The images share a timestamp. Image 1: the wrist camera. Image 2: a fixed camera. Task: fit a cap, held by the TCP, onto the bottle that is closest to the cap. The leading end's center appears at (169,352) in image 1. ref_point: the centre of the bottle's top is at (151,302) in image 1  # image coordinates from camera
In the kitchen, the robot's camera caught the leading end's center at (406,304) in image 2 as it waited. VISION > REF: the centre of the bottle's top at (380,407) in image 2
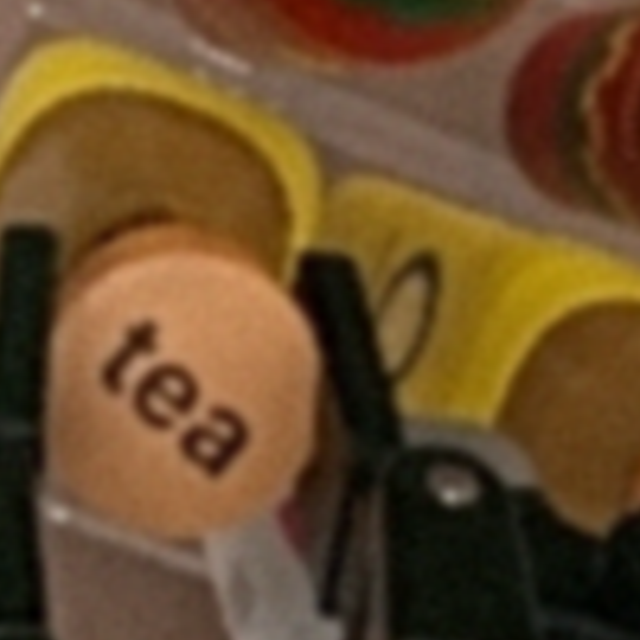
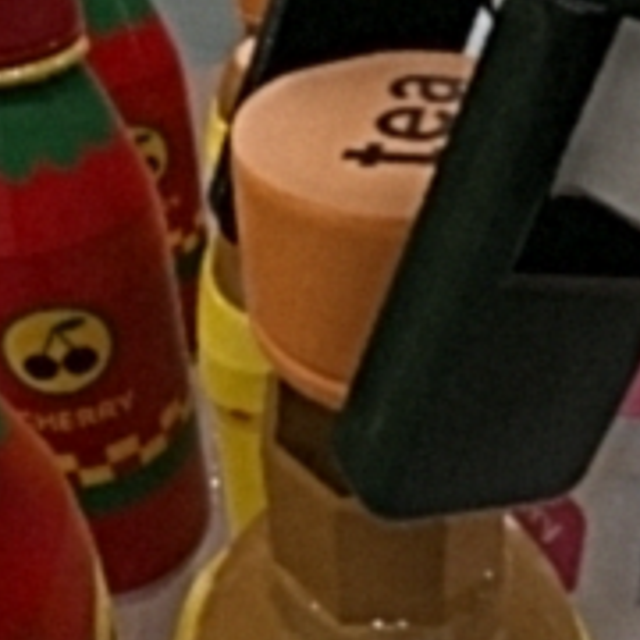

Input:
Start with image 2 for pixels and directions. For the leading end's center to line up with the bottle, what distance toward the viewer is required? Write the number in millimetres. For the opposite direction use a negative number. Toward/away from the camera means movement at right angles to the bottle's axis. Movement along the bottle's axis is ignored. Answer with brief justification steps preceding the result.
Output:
Leading end at (406,304), bottle at (380,407)
Gap along the axis ≈ 10.3 mm
Pushed straight on, it lands at (406,382)
Its miss has a component of 24.8 px away from the viewer
Scale that way ≈ 7.26 px/mm
Offset = 24.8 / 7.26 = 3.4 mm
Answer: 3.4
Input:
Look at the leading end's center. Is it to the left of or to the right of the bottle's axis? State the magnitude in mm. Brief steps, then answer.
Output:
Leading end at (406,304), bottle at (380,407)
Gap along the axis ≈ 10.3 mm
Pushed straight on, it lands at (406,382)
Its miss has a component of 26.0 px to the right
Scale that way ≈ 9.81 px/mm
Offset = 26.0 / 9.81 = 2.7 mm
Answer: right, 2.7 mm
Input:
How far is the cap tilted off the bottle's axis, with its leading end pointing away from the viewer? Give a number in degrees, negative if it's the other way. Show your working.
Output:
If it were straight, the cap would be seen about 51° from end-on
It's seen about 50° from end-on
Its rear end leans 51 - 50 = 1° toward the viewer, so its leading end points away from the viewer
Answer: 1
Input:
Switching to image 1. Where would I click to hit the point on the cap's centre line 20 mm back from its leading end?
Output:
(182,394)
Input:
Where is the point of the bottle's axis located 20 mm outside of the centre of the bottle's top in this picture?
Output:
(163,336)
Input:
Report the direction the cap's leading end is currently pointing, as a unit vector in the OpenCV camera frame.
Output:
[-0.09, -0.04, 1.00]
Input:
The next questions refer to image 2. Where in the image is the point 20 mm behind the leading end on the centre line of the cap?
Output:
(404,124)
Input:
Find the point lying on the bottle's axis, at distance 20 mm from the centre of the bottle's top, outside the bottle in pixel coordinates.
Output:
(376,243)
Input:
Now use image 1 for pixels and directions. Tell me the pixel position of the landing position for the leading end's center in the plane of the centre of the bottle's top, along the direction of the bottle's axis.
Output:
(162,333)
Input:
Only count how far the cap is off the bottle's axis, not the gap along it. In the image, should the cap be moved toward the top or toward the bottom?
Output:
Top
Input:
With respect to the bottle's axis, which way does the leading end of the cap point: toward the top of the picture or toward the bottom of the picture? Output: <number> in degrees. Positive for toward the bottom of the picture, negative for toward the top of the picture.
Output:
1
